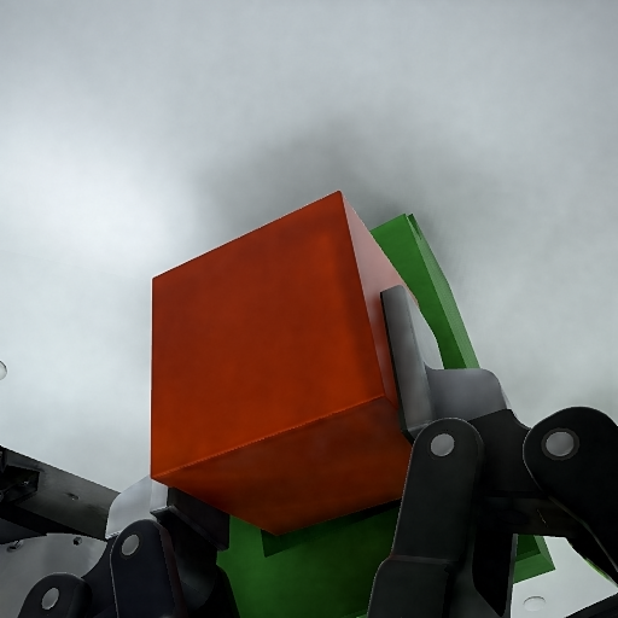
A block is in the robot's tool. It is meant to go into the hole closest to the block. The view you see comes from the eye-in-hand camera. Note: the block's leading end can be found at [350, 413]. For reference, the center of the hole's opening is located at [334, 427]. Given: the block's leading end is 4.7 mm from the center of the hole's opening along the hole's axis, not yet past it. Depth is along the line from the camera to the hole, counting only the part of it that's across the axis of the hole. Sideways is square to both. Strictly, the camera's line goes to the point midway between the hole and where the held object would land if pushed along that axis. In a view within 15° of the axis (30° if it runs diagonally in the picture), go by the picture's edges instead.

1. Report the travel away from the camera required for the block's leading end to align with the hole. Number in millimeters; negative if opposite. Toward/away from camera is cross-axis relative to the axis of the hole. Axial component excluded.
4
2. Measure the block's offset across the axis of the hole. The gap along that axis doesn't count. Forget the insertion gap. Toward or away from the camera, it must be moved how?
Away from the camera
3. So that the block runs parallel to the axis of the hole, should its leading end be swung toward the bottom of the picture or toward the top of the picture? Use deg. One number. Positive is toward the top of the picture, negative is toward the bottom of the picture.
-1
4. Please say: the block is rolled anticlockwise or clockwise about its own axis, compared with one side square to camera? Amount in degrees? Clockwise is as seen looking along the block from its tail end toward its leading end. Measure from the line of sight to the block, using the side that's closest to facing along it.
Clockwise, 34°
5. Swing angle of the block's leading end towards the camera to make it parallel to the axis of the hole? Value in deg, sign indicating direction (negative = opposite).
1
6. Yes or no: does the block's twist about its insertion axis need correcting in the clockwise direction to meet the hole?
No
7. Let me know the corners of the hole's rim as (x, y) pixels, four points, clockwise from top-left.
[239, 384], [396, 310], [455, 484], [264, 558]
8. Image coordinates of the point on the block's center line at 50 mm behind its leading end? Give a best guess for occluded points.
[249, 326]
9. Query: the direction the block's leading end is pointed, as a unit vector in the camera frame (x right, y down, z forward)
[0.46, 0.48, 0.75]
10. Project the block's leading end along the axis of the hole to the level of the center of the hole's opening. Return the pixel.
[357, 420]
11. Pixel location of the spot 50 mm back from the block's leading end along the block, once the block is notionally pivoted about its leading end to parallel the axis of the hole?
[249, 320]
